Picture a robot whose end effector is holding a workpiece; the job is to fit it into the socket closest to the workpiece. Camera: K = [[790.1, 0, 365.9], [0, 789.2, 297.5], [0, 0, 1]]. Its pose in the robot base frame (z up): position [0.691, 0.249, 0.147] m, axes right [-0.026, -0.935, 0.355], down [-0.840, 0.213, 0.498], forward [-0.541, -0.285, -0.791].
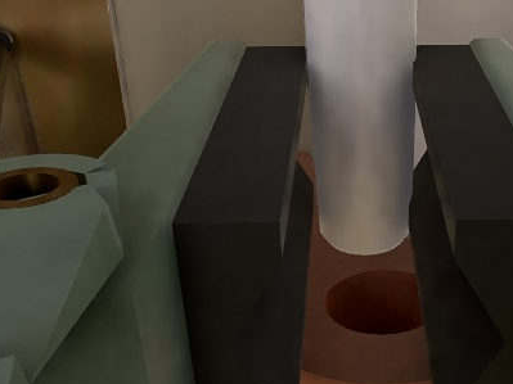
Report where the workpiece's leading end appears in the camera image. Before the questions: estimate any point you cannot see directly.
(365, 237)
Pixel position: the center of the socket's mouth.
(383, 300)
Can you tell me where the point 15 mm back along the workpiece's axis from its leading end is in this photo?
(363, 130)
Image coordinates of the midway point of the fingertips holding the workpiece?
(359, 134)
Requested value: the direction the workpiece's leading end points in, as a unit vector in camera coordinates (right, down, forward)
[0.02, 0.84, 0.54]
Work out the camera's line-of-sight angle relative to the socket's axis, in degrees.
57
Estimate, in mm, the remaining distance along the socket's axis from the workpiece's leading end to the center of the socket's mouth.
12.0 mm
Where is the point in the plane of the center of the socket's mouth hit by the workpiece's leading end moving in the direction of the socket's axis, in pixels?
(367, 311)
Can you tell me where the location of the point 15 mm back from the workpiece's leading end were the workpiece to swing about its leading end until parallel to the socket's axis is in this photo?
(362, 130)
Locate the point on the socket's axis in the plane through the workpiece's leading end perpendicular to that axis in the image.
(382, 227)
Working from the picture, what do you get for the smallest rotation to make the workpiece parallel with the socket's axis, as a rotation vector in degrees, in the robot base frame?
[0, 0, 0]
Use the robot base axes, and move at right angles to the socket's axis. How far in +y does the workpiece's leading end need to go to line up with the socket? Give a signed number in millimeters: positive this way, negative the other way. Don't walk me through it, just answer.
-3.1
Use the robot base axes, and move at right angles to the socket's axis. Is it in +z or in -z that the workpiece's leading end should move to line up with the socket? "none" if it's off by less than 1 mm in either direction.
-z
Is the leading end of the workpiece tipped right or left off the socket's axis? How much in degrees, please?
0°
